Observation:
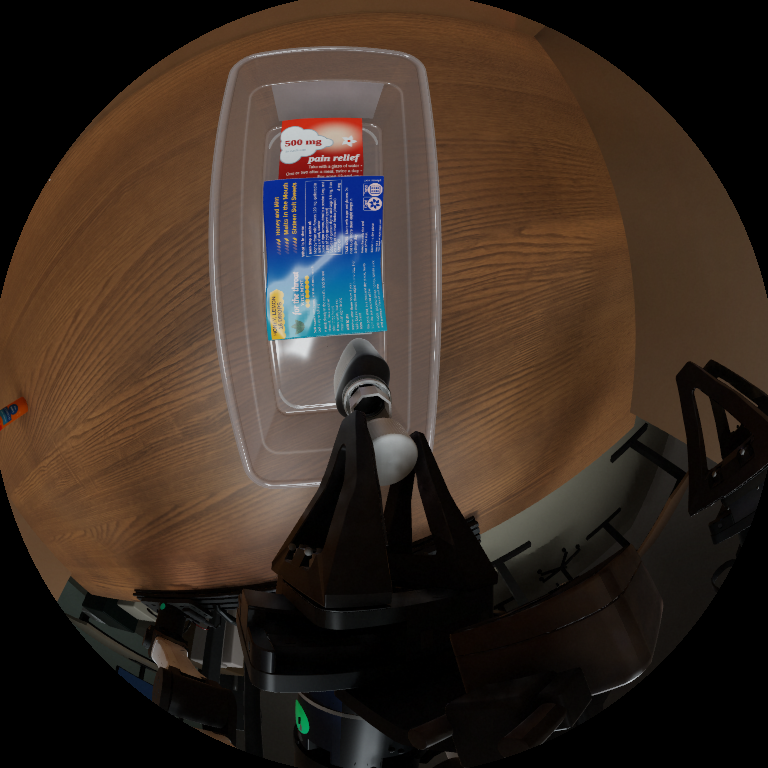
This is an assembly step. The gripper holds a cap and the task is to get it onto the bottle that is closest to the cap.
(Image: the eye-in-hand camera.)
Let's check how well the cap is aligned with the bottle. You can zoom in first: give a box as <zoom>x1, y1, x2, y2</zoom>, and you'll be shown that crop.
<zoom>310, 360, 440, 490</zoom>
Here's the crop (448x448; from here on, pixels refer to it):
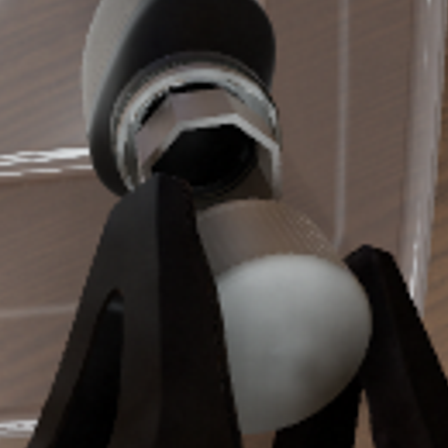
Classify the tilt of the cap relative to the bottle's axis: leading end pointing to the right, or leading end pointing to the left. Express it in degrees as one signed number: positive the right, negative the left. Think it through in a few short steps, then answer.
Leading end at (236, 290)
10 mm back along its center line: (259, 328)
If it were straight, that would be at (250, 329)
The difference has a component of 8.3 px to the right
At about 7.42 px/mm, that's 8.3 / 7.42 = 1.1 mm
Its back end leans asin(1.1 / 10) = 6° that way, so its leading end points to the left
Answer: -6
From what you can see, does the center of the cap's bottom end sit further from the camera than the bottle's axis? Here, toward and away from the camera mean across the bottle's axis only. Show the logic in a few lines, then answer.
Leading end at (236, 290), bottle at (213, 182)
Gap along the axis ≈ 23.5 mm
Pushed straight on, it lands at (210, 216)
Its miss has a component of 31.2 px further from the camera
Scale that way ≈ 5.36 px/mm
Offset = 31.2 / 5.36 = 5.8 mm
Answer: yes
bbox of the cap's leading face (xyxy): [135, 198, 331, 374]
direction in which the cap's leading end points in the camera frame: [-0.32, -0.32, 0.89]
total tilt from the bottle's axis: 7°
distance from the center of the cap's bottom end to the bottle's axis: 6.3 mm
